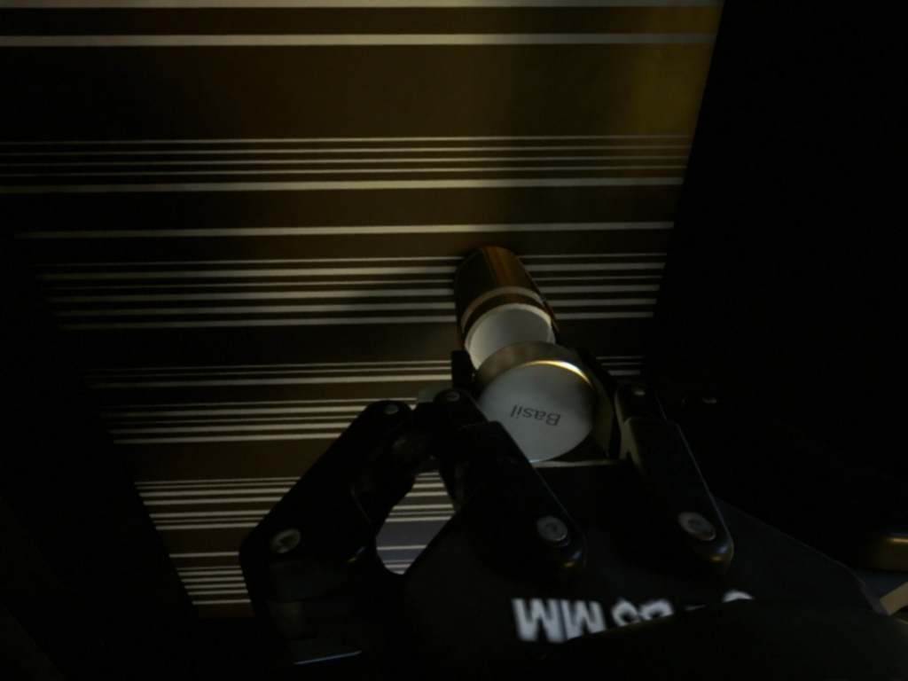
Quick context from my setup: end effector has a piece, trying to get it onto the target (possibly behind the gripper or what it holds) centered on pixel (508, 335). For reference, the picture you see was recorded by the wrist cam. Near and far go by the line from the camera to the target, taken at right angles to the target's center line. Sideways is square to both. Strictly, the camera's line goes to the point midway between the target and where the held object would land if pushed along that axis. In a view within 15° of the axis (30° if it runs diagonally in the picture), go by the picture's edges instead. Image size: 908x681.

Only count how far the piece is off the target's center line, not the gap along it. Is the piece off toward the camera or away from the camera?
away from the camera

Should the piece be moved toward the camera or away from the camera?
toward the camera

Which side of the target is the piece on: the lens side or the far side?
the far side
